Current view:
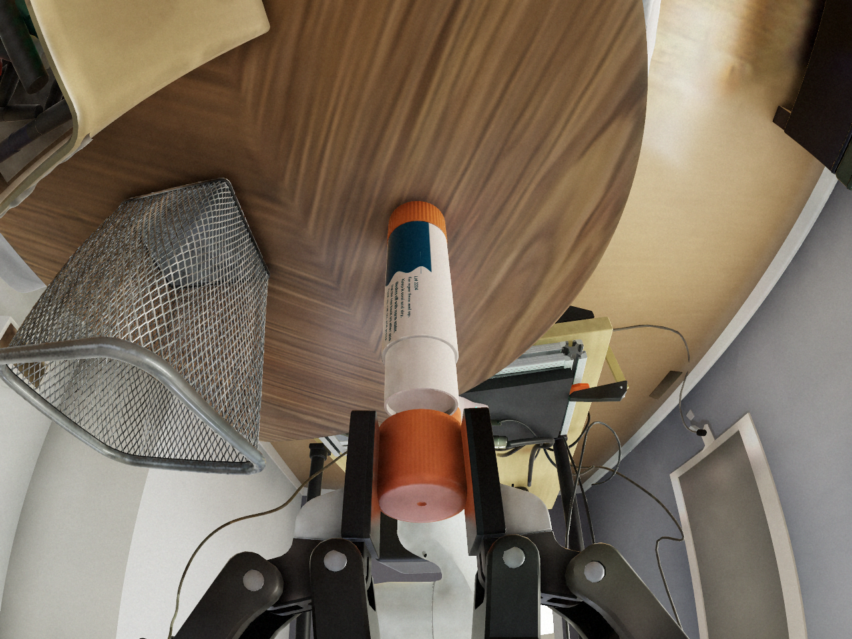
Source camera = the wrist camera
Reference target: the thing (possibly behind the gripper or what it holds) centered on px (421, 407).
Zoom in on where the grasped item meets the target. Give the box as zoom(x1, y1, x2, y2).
zoom(330, 360, 520, 550)
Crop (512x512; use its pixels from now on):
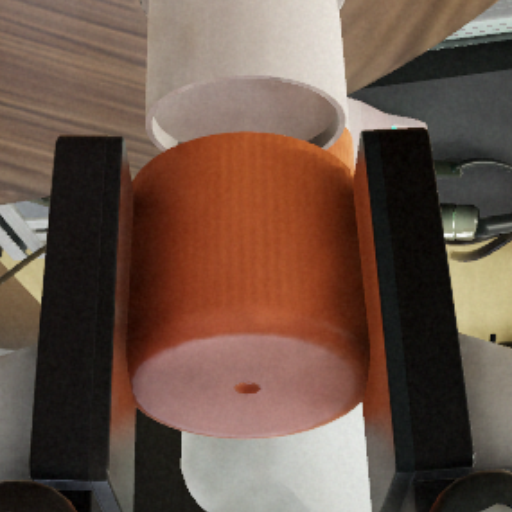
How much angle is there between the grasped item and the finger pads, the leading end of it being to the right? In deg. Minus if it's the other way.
1
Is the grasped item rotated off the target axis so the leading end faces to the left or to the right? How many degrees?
0°
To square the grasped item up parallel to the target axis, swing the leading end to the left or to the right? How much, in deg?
0°
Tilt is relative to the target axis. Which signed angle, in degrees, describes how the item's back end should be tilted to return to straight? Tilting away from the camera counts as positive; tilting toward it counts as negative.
+14°
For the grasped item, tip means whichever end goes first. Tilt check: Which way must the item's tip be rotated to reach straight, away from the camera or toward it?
The tip must be rotated 14° toward the camera.
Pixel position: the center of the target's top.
(245, 127)
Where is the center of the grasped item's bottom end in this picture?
(244, 207)
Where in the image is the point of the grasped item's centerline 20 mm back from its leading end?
(247, 353)
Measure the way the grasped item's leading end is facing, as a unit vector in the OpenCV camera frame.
[-0.02, -0.58, 0.81]
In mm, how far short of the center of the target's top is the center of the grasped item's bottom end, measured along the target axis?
9.0 mm
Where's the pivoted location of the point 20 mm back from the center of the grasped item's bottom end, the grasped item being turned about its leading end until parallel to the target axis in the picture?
(248, 369)
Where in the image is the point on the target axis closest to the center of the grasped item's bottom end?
(247, 195)
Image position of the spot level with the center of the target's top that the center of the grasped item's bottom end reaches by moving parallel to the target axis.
(243, 140)
